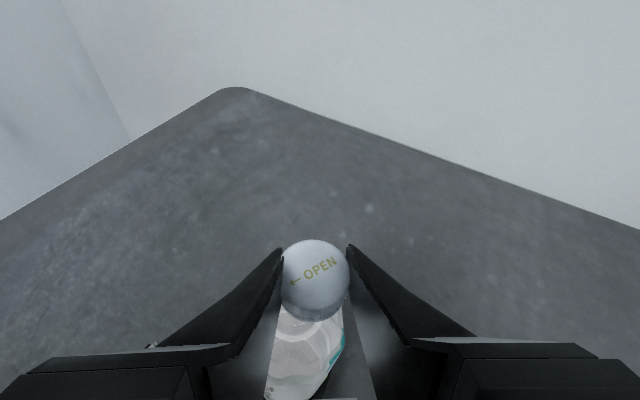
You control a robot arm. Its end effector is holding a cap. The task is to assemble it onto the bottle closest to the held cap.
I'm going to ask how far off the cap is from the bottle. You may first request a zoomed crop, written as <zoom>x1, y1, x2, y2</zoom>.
<zoom>230, 250, 380, 400</zoom>
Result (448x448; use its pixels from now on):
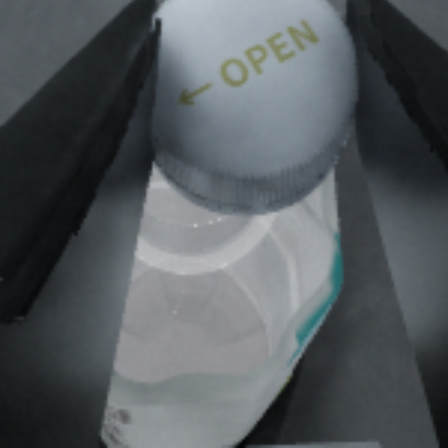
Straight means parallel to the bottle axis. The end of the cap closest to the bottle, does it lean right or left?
It leans right.
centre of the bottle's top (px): (195, 144)
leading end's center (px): (245, 108)
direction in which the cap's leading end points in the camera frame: [-0.03, 0.64, 0.77]
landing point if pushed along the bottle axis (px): (239, 147)
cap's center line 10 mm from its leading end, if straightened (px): (250, 78)
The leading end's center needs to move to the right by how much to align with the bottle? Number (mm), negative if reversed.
-7.0
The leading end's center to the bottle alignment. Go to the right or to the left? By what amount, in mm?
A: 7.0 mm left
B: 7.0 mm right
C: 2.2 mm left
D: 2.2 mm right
A
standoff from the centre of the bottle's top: 14.9 mm
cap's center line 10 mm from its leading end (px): (246, 79)
